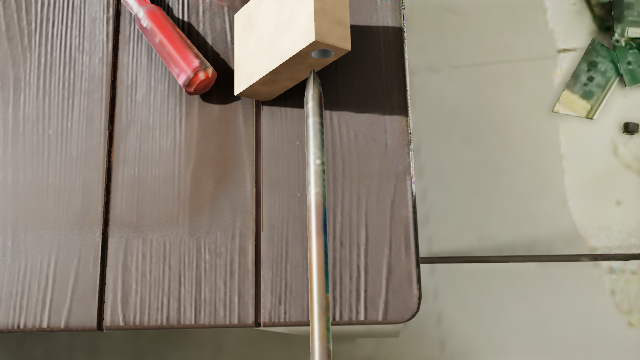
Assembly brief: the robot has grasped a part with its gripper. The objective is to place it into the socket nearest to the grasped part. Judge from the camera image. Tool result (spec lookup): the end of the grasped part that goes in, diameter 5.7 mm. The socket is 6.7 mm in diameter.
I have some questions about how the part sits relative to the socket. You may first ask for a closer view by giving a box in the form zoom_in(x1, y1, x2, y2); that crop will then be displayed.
zoom_in(270, 30, 400, 160)
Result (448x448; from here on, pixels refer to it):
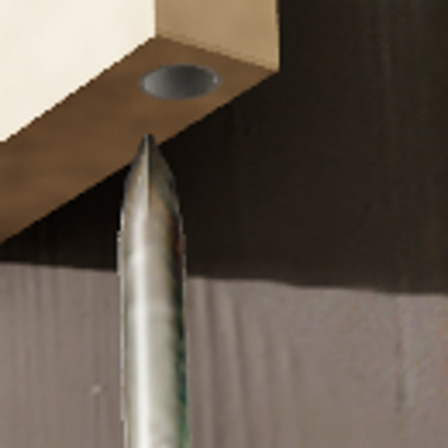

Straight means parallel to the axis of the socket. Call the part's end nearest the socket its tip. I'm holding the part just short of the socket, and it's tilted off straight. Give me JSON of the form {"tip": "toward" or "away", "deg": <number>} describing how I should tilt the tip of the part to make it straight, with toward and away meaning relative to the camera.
{"tip": "toward", "deg": 4}

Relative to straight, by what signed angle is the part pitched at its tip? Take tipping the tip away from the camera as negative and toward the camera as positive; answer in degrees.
-4°

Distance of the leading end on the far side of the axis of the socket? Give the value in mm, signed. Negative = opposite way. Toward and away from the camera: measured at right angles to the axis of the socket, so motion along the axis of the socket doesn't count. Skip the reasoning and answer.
-1.7

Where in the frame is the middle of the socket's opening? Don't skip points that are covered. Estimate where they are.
(179, 82)

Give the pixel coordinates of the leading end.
(148, 135)

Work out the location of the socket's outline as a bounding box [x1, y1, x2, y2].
[143, 66, 216, 98]

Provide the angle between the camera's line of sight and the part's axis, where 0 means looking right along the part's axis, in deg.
62°

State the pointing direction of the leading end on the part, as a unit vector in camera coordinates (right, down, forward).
[-0.03, -0.95, 0.30]

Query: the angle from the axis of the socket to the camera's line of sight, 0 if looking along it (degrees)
64°

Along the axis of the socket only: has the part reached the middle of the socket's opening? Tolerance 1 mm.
No

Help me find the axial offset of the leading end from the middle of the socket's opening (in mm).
5.9 mm

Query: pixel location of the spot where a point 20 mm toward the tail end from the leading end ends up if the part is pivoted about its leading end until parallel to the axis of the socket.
(155, 346)

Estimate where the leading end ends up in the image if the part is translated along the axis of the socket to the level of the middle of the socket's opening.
(146, 75)
